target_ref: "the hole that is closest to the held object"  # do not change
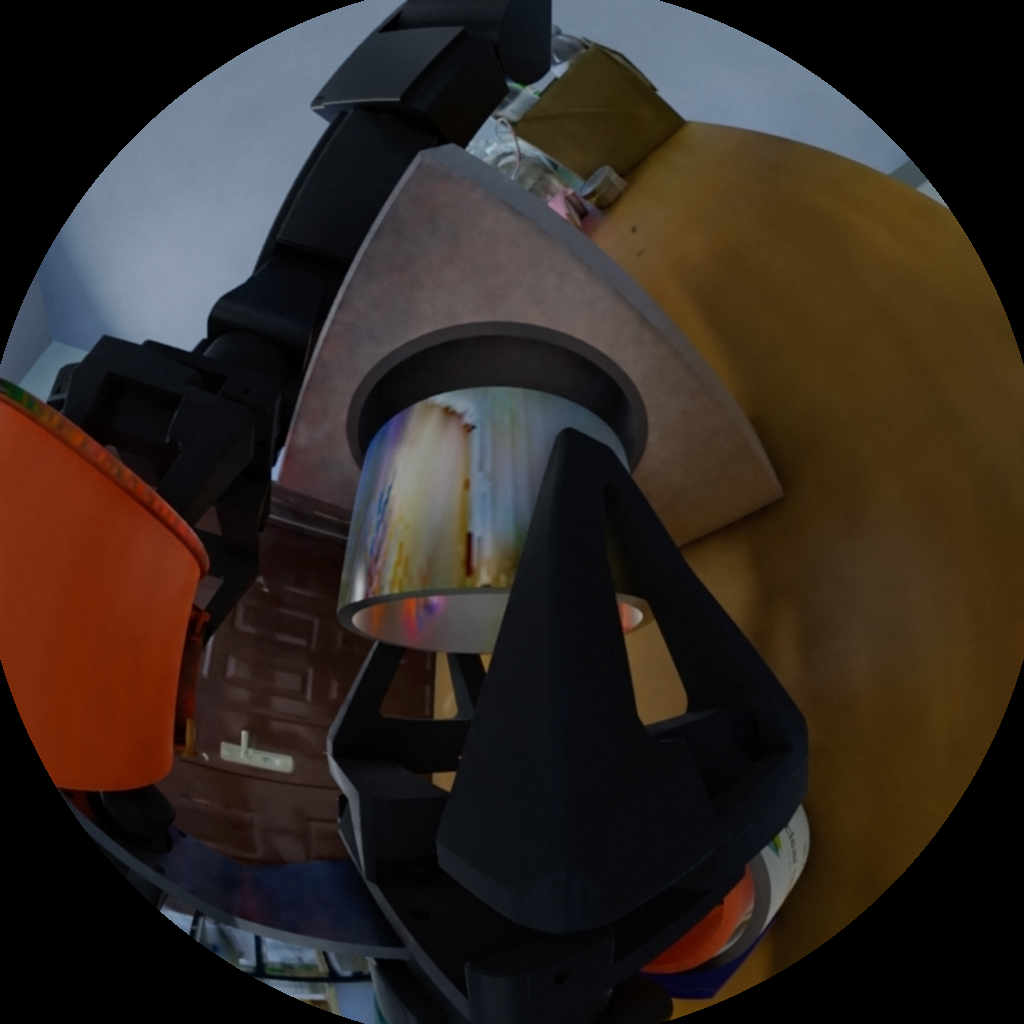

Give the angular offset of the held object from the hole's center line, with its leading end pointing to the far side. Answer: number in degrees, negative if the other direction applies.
-1

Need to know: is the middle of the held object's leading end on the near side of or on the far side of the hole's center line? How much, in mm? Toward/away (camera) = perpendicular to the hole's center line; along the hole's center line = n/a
11.1 mm to the far side

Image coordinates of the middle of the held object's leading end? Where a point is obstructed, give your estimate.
(495, 487)

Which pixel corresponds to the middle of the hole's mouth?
(496, 456)

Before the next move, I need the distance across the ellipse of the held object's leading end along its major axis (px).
261

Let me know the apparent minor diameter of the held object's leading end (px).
155

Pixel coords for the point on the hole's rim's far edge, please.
(496, 524)

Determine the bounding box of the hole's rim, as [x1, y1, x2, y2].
[357, 335, 636, 524]

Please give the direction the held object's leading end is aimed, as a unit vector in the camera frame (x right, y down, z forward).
[-0.03, -0.87, 0.50]

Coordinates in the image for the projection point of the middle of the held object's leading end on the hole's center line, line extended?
(496, 465)

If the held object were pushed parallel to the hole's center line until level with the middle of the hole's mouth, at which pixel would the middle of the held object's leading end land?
(495, 477)

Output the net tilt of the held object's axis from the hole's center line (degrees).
2
